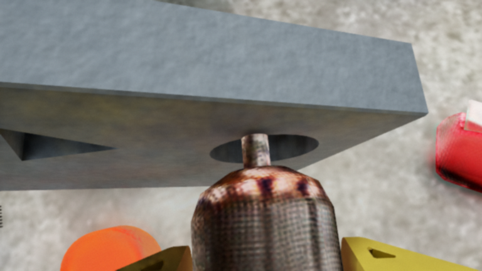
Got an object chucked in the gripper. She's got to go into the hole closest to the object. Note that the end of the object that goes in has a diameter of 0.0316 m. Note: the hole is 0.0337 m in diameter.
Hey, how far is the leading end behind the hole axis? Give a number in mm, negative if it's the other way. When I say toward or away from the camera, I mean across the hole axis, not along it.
-19

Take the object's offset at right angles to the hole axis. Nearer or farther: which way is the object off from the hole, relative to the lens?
Nearer

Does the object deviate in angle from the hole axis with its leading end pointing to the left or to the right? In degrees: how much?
1° right

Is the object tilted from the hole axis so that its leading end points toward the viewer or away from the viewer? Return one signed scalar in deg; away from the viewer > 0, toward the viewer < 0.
0
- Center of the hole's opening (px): (263, 150)
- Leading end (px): (254, 137)
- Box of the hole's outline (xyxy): [209, 134, 318, 163]
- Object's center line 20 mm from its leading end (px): (261, 215)
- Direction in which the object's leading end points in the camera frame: [-0.07, -0.96, 0.29]
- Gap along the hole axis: 1 mm
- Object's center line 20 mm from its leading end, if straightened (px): (262, 215)
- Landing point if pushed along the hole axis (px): (254, 134)
